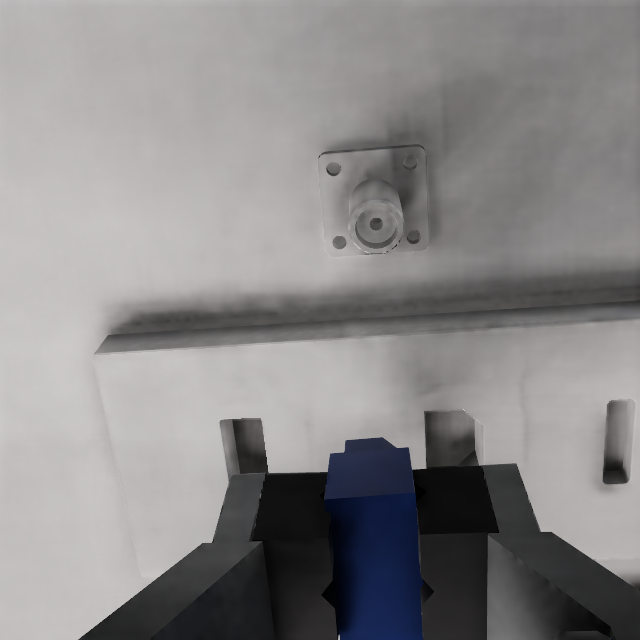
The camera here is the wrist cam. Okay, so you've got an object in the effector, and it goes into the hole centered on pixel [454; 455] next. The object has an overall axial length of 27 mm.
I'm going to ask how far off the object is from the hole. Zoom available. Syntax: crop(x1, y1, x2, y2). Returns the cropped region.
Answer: crop(220, 260, 600, 640)
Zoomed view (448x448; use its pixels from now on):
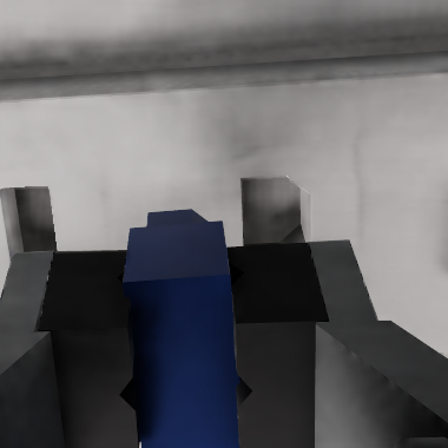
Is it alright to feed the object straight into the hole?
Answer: Not yet. Tilt the object's tail end 10.9 deg farther from the camera, pivoting on its leading end. Move the object 14 mm right and 3 mm farther from the camera. Then slide it straight in.
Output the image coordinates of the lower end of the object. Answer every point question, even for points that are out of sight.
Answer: (183, 266)
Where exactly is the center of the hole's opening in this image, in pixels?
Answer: (276, 230)
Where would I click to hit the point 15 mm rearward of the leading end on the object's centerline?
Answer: (184, 316)
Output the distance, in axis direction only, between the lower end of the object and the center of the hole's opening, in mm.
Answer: 12
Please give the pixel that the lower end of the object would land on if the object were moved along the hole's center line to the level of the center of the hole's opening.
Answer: (181, 221)
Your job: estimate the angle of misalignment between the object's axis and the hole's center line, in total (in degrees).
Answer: 10.9
